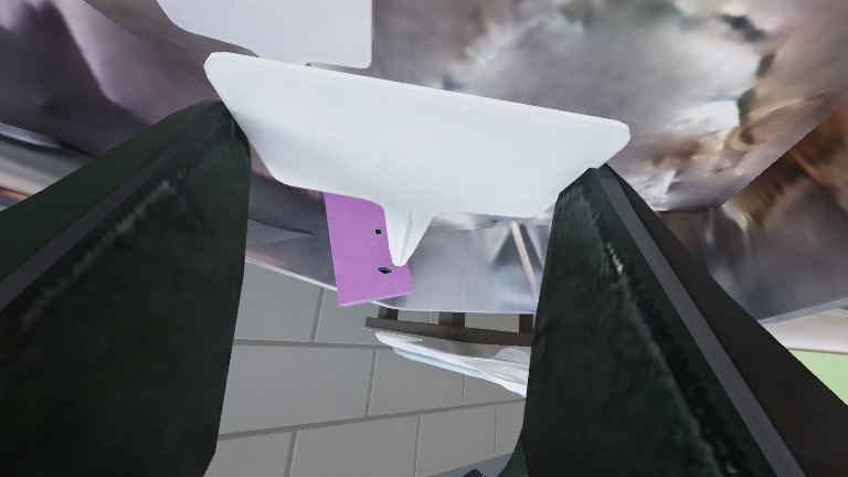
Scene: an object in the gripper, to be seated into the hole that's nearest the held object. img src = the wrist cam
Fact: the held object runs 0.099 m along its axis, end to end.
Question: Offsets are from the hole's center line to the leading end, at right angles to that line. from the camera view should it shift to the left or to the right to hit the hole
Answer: to the left

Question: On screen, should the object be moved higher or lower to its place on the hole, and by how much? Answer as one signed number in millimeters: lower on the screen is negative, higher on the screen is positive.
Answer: +1 mm

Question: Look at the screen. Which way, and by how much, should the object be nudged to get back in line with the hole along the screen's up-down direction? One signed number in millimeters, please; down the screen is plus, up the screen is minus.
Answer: -1 mm

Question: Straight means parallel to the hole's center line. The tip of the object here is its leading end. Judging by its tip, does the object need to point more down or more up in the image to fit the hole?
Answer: up

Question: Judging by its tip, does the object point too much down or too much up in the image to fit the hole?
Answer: down
